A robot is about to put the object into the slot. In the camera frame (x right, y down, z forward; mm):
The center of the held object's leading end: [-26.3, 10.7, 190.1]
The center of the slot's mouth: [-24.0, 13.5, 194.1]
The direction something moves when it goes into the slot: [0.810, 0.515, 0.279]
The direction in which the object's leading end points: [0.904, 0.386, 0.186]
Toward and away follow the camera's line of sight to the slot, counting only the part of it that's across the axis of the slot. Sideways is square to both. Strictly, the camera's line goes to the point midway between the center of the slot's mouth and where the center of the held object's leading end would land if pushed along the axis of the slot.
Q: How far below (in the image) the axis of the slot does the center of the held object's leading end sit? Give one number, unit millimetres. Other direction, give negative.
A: -0.8
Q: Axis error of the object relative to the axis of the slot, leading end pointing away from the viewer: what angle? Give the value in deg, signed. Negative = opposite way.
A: -6
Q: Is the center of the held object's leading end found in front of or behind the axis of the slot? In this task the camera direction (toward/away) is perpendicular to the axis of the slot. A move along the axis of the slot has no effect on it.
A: In front
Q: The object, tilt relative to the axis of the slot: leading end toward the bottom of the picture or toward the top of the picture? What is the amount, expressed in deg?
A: Up, 8°
